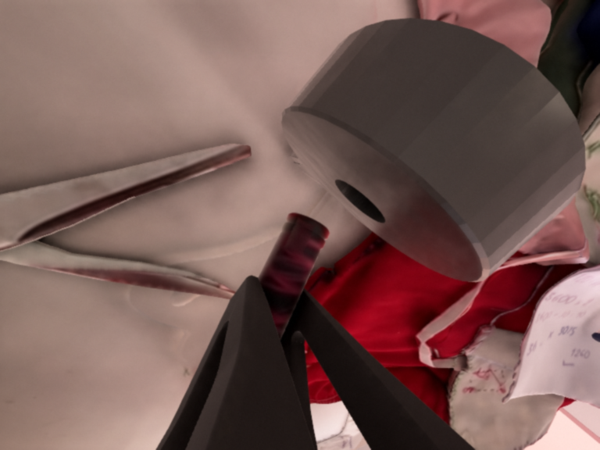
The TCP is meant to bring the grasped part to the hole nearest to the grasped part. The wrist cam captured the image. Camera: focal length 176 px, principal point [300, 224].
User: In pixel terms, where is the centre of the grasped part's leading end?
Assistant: [309, 222]

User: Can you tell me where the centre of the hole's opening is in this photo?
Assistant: [358, 201]

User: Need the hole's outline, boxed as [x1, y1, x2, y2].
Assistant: [335, 179, 385, 223]

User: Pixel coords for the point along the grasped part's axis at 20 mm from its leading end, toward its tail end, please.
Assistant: [287, 269]

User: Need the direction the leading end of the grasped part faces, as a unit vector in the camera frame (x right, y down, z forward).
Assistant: [0.43, -0.89, 0.15]

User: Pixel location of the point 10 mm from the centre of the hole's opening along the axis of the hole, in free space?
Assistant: [337, 223]

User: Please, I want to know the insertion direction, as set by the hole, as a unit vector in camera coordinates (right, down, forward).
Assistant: [0.67, -0.73, -0.10]

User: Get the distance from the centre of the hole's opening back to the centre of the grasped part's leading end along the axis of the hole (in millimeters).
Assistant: 16.3

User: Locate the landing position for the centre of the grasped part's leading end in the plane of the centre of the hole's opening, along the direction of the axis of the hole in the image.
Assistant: [338, 190]

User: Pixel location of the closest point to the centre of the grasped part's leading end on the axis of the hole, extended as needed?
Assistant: [324, 237]

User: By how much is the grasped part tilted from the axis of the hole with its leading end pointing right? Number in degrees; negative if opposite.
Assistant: -18

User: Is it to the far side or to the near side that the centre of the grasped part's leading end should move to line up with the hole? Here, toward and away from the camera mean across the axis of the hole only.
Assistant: Near side

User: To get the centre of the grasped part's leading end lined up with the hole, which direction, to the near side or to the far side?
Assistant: Near side

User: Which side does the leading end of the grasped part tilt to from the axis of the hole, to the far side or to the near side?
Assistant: Far side

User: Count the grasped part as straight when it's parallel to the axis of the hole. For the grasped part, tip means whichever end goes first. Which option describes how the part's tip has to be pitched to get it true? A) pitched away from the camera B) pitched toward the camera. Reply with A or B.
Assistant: B

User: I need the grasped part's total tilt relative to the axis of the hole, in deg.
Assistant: 22
